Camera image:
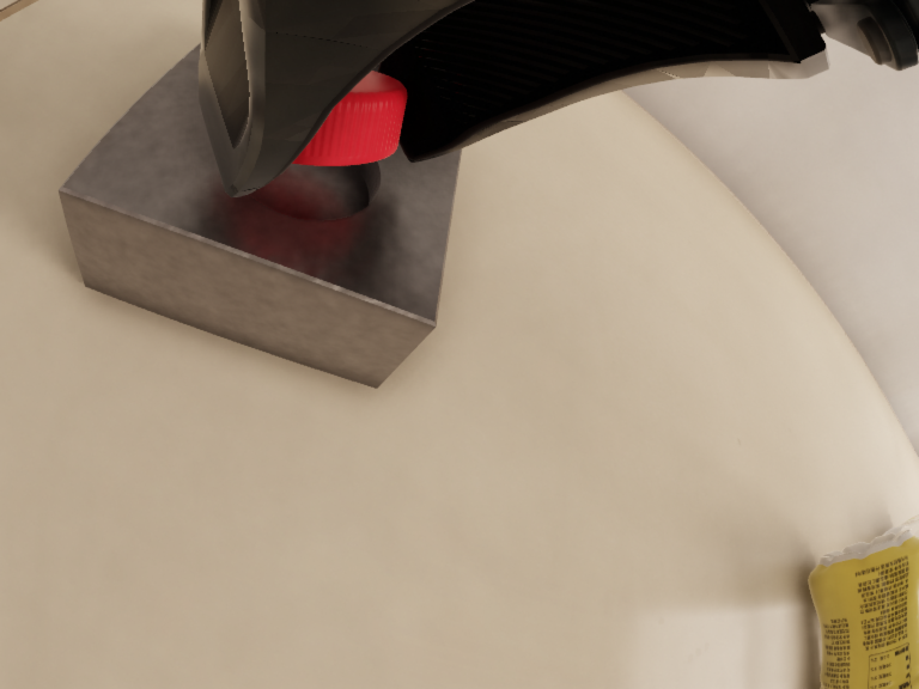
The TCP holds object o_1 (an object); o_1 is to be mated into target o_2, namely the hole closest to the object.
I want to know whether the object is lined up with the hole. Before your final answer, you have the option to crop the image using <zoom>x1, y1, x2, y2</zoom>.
<zoom>140, 0, 460, 320</zoom>
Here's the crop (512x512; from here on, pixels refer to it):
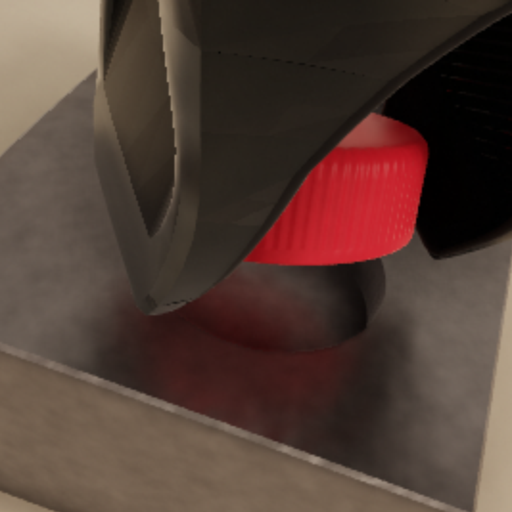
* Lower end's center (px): [282, 216]
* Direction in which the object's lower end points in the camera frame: [-0.24, 0.72, 0.65]
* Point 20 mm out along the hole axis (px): [319, 125]
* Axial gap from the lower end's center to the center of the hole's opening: 7.8 mm
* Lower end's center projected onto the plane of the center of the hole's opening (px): [264, 264]
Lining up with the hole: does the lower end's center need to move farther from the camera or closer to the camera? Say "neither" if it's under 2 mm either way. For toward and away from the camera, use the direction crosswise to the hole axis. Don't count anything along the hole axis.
neither
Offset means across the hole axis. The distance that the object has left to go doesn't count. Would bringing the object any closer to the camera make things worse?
Yes
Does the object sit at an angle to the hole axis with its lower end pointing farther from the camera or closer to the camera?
Closer
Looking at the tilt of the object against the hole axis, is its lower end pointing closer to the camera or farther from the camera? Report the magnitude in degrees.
Closer, 19°
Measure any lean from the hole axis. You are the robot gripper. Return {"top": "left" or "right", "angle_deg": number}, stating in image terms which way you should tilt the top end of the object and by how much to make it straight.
{"top": "right", "angle_deg": 13}
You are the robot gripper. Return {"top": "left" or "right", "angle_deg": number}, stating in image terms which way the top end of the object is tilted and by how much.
{"top": "left", "angle_deg": 13}
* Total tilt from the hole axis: 23°
